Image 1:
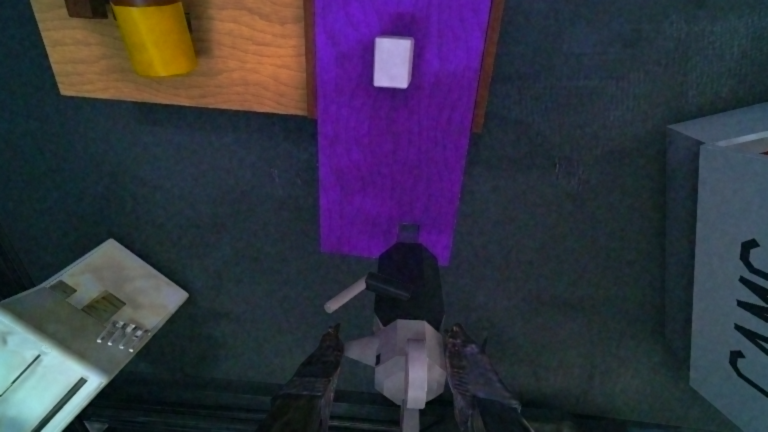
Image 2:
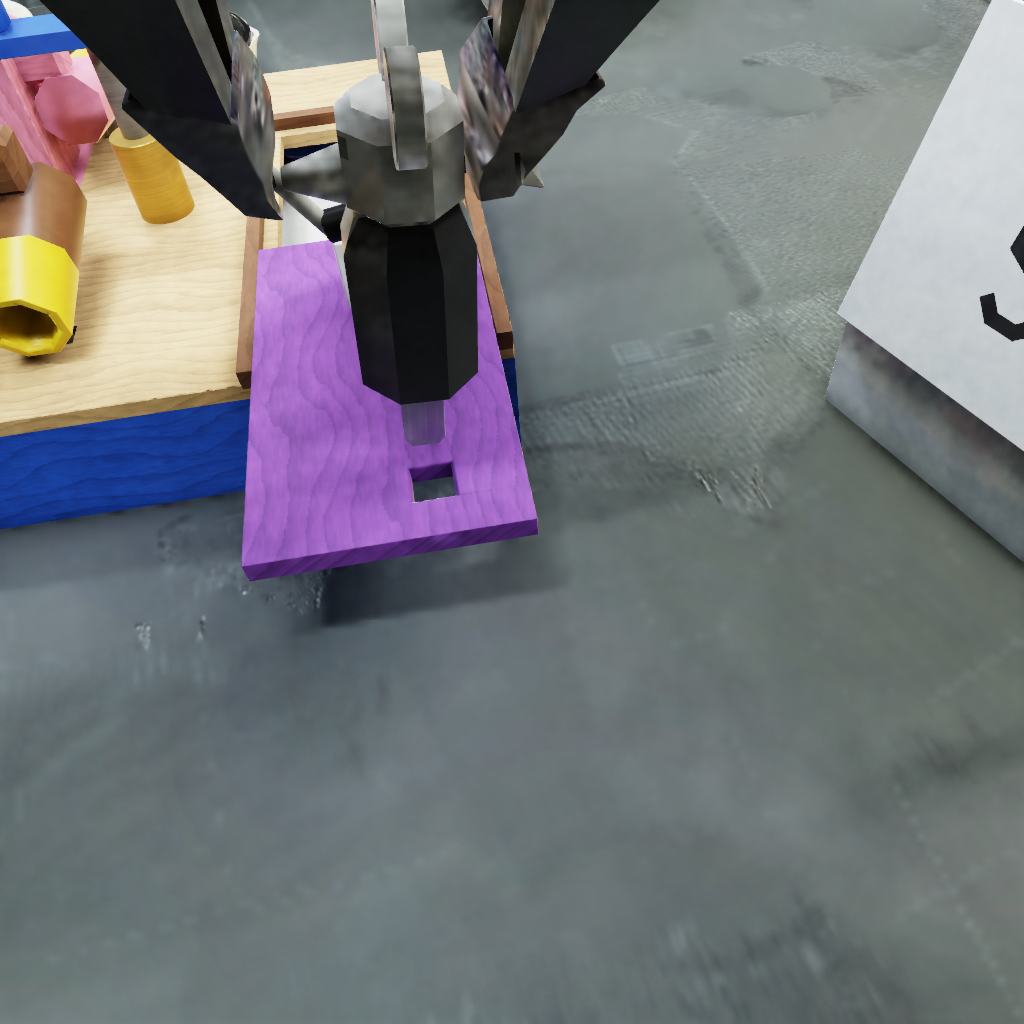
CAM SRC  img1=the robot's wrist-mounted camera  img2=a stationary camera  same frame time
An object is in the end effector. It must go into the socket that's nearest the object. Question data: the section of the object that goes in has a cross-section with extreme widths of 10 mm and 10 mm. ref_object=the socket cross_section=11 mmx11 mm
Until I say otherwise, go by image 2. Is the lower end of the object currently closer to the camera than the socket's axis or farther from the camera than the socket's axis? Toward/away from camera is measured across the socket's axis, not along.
Farther

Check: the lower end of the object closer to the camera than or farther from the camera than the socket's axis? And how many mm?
4.6 mm farther

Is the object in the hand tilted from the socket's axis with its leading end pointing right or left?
Left

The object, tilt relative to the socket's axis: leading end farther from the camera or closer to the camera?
Farther

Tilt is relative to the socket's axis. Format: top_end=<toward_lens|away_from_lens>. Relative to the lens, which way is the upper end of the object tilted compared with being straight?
top_end=toward_lens

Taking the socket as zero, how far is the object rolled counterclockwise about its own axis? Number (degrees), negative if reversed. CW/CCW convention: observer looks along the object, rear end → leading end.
1

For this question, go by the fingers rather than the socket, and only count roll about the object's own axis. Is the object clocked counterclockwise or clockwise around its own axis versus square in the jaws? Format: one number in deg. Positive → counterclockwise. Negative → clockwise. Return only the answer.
0

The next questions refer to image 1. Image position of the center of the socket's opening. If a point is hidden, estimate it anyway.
(407, 233)

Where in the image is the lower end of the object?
(406, 237)

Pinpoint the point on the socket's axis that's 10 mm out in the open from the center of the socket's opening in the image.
(406, 243)

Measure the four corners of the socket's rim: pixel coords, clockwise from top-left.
(397, 223), (419, 225), (417, 244), (395, 241)

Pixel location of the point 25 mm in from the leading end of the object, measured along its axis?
(407, 267)

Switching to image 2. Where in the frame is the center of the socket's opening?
(432, 480)

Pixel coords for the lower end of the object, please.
(424, 434)

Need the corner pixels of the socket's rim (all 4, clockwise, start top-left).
(407, 467), (452, 460), (457, 493), (411, 501)

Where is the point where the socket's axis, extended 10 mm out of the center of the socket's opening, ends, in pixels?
(426, 454)

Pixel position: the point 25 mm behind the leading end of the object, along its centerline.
(418, 359)

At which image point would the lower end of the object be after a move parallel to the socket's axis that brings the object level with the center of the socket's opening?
(430, 467)

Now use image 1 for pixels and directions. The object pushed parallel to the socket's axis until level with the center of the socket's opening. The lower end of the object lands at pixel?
(408, 226)

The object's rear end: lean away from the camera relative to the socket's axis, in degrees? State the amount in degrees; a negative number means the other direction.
2
